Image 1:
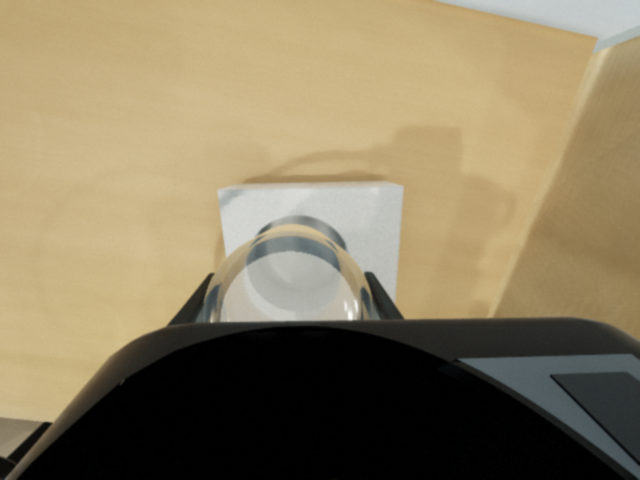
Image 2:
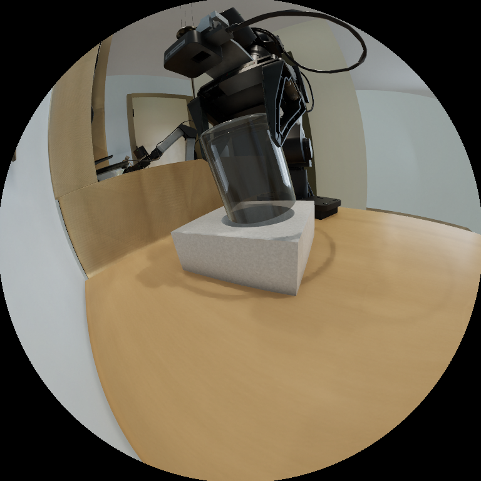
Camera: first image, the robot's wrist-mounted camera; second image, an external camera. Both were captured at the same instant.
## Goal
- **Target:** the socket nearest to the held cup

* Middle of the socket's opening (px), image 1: [298, 266]
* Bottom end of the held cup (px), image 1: [292, 275]
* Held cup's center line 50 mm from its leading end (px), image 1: [291, 294]
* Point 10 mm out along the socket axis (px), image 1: [297, 271]
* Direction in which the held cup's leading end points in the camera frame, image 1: [-0.09, -0.06, 0.99]
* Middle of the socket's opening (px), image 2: [257, 214]
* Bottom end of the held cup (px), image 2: [261, 204]
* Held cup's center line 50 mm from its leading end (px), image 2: [246, 158]
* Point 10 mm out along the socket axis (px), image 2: [256, 205]
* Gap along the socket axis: 9.4 mm
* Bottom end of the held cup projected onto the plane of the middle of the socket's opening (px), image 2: [262, 213]
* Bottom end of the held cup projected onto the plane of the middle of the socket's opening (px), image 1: [293, 270]
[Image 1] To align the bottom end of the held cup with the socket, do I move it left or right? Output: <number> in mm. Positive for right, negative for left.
3.0
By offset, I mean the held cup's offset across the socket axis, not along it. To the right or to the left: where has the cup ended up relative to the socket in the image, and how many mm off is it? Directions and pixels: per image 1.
To the left, 3.0 mm
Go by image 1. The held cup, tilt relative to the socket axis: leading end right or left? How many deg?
Left, 2°
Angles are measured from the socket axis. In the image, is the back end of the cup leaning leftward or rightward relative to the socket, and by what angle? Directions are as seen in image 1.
Rightward, 2°
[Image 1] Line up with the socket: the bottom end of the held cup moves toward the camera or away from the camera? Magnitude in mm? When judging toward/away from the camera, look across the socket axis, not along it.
Toward, 3.7 mm
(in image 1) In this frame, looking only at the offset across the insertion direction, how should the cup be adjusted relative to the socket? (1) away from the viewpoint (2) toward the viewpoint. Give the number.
2
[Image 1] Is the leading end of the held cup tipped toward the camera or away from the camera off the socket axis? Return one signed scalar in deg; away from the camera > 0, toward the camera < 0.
14
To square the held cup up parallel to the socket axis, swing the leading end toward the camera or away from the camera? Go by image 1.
Toward
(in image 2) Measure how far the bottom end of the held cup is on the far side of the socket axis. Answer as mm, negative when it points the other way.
1.3
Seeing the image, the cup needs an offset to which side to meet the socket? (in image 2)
The left
